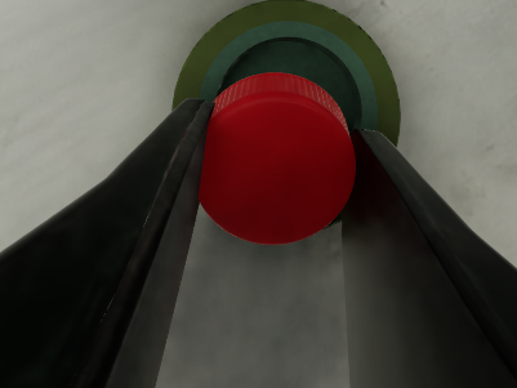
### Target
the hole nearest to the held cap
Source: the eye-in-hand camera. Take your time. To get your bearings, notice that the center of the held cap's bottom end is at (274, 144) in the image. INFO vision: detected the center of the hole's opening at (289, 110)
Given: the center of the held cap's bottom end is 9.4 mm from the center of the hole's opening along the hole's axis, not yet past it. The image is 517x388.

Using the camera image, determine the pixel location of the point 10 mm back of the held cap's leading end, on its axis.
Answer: (274, 169)

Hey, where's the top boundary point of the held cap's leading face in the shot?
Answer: (275, 72)

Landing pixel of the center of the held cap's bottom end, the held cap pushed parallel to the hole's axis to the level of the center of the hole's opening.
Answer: (271, 142)

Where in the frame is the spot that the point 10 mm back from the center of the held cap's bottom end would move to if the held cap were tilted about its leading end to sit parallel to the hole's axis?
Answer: (278, 147)

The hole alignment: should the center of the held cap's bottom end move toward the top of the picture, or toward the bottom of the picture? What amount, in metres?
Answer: up, 0.0071 m

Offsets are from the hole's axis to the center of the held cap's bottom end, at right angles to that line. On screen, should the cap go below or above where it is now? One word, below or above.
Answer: above

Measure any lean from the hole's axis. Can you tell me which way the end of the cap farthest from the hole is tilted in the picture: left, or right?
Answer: Left

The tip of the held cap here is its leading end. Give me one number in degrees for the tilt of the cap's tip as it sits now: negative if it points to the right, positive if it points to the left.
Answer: -3°

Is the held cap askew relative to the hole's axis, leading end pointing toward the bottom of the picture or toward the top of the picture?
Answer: up
